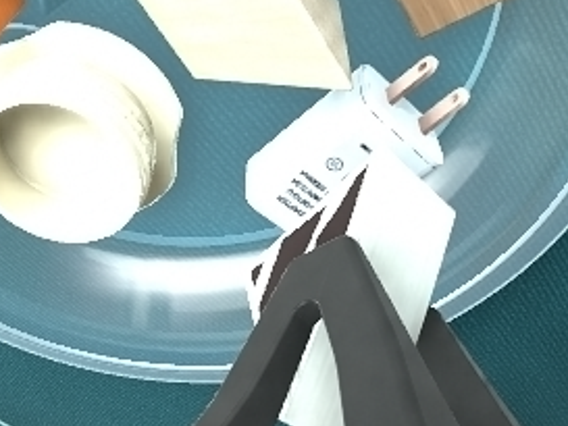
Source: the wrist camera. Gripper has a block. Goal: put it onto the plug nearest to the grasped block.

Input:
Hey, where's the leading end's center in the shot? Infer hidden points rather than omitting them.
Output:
(351, 241)
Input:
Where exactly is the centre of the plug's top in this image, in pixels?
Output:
(344, 186)
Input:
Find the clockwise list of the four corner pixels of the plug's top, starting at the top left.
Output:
(246, 206), (375, 102), (444, 165), (318, 256)
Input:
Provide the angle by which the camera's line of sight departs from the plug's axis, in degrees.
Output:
39.4°
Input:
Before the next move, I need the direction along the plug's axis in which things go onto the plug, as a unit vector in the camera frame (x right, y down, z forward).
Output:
[-0.09, -0.54, 0.84]
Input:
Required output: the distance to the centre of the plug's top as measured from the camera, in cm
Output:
16.5 cm
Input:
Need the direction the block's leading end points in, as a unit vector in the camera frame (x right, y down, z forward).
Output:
[-0.29, -0.43, 0.86]
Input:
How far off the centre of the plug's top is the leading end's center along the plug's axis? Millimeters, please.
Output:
21 mm
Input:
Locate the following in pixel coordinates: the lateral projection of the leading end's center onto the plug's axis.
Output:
(351, 247)
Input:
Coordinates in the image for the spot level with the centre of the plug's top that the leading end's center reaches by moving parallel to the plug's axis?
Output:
(344, 181)
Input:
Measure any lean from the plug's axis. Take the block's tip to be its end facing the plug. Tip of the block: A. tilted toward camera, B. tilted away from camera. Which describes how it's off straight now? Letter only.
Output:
B
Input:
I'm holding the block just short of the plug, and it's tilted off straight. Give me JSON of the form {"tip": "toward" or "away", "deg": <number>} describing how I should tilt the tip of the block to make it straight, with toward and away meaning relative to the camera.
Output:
{"tip": "toward", "deg": 5.2}
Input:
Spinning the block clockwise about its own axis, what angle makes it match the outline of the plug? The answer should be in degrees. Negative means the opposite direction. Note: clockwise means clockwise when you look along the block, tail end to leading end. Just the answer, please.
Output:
-2.6
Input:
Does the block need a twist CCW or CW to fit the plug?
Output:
It needs a 2.6° twist CCW.
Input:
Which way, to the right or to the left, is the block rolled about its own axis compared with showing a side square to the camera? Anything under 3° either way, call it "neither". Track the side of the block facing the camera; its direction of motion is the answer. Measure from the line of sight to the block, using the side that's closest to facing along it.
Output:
Left
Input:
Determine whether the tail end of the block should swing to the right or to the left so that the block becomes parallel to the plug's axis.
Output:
Left
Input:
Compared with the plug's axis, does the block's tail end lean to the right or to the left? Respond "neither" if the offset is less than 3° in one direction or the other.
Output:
Right
